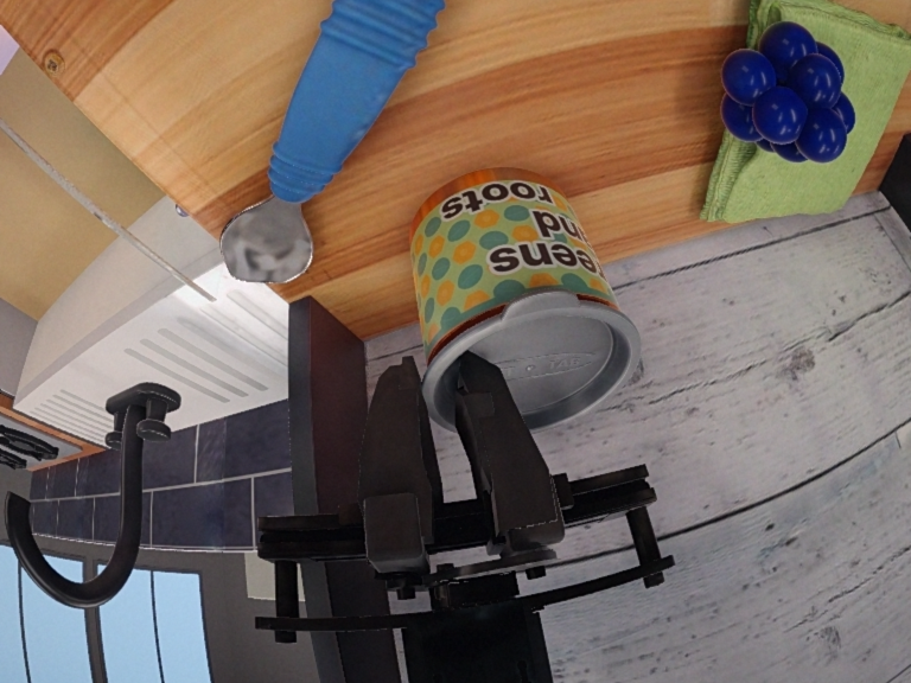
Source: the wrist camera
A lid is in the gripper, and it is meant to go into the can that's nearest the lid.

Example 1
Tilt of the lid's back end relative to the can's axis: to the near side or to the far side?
Near side
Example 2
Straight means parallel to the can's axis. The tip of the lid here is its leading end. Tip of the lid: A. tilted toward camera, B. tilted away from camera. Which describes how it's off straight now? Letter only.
B
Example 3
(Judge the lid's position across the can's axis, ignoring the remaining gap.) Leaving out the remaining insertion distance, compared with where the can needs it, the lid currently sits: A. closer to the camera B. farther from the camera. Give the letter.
A
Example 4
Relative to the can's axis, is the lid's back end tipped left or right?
Right
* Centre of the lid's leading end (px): x=530, y=367
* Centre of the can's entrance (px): x=528, y=355
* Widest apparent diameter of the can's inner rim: 196 px
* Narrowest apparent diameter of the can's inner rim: 86 px
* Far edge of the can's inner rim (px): x=536, y=388
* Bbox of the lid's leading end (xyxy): [439, 302, 615, 413]
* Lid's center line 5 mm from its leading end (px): x=534, y=381
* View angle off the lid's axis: 57°
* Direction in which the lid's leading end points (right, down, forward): [-0.14, -0.76, 0.63]
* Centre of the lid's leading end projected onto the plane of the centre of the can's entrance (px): x=525, y=350
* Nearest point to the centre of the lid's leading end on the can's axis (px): x=532, y=371
